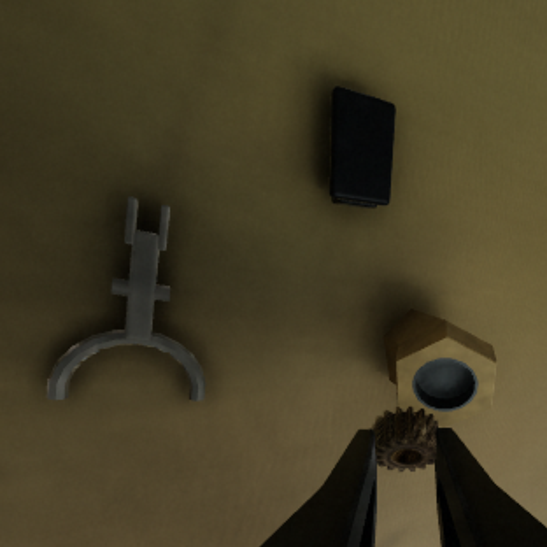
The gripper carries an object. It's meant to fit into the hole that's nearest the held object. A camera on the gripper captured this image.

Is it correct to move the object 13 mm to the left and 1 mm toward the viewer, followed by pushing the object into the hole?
Not yet. That move goes the wrong way. Swing the object's rear end 5 deg to the left and 15 deg toward the viewer, pivoting on its leading end. Shift the object 13 mm to the right and 1 mm toward the viewer. Then slide it straight in.
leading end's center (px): [405, 426]
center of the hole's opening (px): [445, 385]
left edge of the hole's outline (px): [415, 384]
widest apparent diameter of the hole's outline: 59 px
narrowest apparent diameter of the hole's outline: 48 px
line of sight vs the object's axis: 56 deg
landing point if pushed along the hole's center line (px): [409, 387]
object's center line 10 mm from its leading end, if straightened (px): [402, 448]
